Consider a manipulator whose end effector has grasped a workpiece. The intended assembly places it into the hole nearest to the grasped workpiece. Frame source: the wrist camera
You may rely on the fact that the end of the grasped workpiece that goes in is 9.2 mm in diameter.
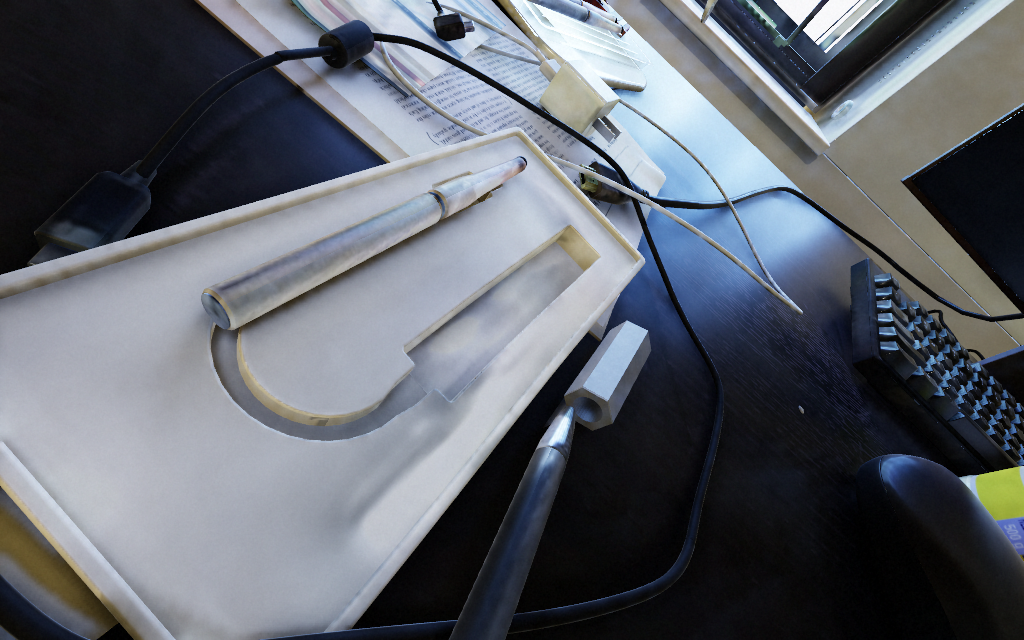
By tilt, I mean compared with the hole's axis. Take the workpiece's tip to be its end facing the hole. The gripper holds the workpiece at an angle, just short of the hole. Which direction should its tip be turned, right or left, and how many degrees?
Right, 8 degrees

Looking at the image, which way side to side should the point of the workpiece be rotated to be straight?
Right

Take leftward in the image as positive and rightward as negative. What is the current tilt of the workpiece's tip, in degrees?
8°

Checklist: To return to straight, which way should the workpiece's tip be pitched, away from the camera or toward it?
The tip should be pitched 8° toward the camera.

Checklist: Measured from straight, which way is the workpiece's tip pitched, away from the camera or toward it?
The tip is pitched 8° away from the camera.

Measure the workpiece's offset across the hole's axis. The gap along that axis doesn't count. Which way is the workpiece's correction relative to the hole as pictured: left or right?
Right

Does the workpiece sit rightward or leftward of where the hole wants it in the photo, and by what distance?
Leftward, 4.4 mm
